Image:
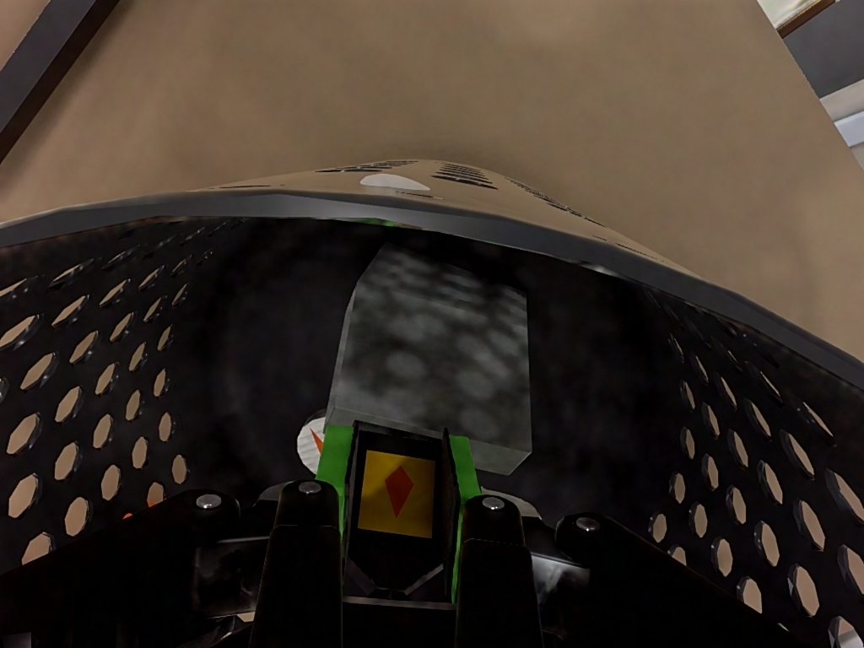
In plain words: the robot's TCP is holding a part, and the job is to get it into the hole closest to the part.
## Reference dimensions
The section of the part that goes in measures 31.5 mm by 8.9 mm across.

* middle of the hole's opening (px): (401, 438)
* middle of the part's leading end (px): (400, 443)
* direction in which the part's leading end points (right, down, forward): [0.04, -0.76, 0.65]
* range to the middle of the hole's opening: 20.6 cm
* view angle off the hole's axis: 60 deg
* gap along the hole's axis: 9.6 mm
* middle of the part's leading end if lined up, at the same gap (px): (398, 467)
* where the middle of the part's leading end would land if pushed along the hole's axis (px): (403, 414)
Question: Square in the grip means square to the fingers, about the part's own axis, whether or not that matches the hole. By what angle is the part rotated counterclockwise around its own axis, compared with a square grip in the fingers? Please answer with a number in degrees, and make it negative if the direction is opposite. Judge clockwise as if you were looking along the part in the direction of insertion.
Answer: -8
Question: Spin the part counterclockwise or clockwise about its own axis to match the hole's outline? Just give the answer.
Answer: clockwise
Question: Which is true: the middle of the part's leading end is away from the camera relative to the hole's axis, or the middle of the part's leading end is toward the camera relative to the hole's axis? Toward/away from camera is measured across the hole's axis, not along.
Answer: toward
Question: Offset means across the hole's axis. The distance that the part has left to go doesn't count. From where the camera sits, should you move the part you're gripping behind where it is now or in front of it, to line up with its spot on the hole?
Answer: Behind
